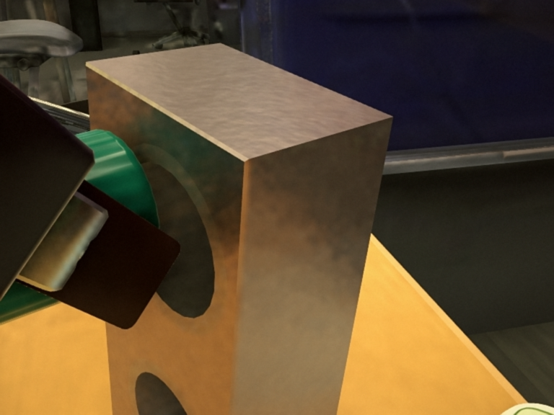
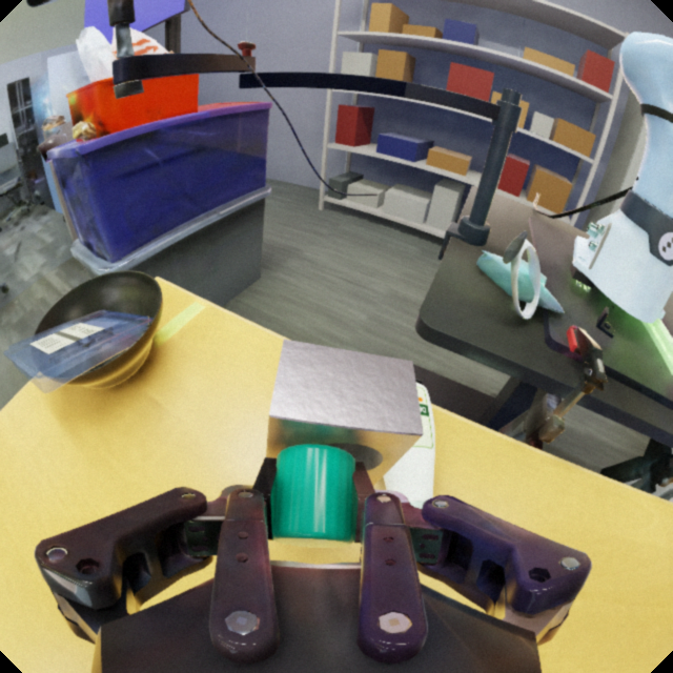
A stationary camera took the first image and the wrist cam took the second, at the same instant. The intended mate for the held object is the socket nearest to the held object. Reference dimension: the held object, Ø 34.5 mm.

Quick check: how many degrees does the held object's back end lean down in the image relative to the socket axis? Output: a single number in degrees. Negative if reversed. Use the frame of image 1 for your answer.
1

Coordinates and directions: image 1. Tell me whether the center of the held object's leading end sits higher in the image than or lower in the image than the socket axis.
Higher

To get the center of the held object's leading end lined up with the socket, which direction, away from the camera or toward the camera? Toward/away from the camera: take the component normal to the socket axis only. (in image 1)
Toward
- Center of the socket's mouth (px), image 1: [166, 241]
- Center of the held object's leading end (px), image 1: [123, 200]
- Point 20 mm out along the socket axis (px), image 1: [84, 271]
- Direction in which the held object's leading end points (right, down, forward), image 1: [0.74, -0.29, 0.61]
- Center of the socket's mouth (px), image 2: [343, 460]
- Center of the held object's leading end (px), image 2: [316, 458]
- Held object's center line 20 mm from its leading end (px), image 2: [313, 501]
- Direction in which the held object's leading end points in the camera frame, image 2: [0.02, -0.71, 0.70]
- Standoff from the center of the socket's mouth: 3.3 mm
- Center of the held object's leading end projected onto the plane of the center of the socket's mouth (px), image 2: [316, 452]
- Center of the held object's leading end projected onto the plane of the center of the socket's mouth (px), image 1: [135, 196]

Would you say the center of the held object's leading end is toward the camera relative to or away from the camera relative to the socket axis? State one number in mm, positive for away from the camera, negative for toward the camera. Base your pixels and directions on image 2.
-7.7

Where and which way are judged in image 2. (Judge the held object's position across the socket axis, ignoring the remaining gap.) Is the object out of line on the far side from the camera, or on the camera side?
On the camera side, 7.7 mm.
